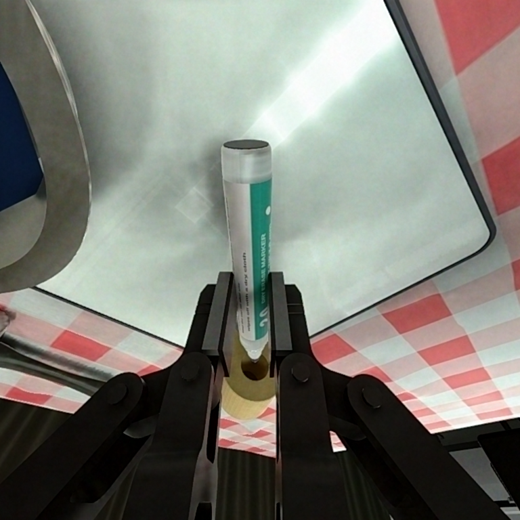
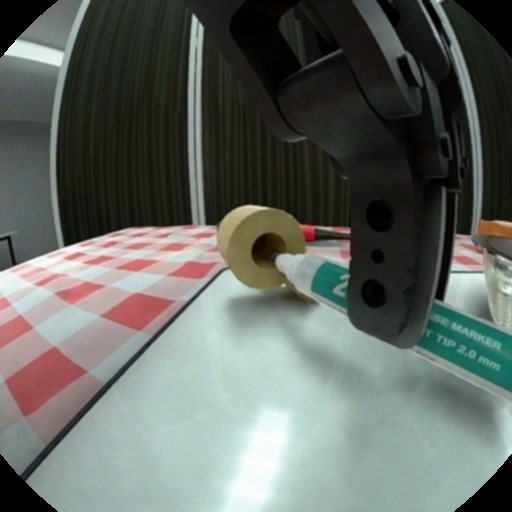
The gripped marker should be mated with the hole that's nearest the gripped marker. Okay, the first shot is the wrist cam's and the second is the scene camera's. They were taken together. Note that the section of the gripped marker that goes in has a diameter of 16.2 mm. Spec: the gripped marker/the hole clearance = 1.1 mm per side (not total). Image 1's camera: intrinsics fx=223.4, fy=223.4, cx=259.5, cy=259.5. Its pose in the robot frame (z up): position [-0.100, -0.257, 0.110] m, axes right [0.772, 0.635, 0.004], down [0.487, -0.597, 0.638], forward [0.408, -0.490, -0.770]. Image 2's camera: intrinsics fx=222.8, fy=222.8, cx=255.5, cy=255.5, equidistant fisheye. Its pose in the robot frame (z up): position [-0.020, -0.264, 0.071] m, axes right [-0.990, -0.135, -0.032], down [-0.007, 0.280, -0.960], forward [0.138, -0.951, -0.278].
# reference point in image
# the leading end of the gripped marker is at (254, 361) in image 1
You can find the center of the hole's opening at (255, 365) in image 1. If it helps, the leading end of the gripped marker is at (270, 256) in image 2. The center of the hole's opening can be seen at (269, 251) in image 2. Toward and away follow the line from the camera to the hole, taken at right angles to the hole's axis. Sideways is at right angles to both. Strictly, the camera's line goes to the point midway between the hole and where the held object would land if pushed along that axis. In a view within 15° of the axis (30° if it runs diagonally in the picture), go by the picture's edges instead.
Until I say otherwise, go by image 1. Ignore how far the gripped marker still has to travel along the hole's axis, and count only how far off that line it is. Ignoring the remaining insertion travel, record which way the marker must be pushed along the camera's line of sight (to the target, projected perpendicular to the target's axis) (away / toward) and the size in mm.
Toward, 2.1 mm
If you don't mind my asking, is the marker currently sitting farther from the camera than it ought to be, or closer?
farther
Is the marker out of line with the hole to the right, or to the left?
left
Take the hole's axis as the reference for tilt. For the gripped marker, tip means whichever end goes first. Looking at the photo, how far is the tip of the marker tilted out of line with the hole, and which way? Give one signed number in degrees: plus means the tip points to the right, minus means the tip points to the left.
13.7°
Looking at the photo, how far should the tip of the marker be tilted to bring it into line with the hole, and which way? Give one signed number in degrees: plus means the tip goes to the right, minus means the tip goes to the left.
-13.7°
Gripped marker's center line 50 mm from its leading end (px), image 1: (252, 310)
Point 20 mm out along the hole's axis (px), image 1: (262, 349)
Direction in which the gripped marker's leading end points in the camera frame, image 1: [0.01, 0.80, 0.61]
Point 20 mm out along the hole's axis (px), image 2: (287, 262)
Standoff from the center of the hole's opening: 0.6 mm
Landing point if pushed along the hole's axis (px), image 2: (269, 255)
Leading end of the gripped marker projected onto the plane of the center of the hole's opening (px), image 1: (254, 361)
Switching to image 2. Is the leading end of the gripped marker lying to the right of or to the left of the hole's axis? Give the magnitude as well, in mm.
Right, 0.3 mm
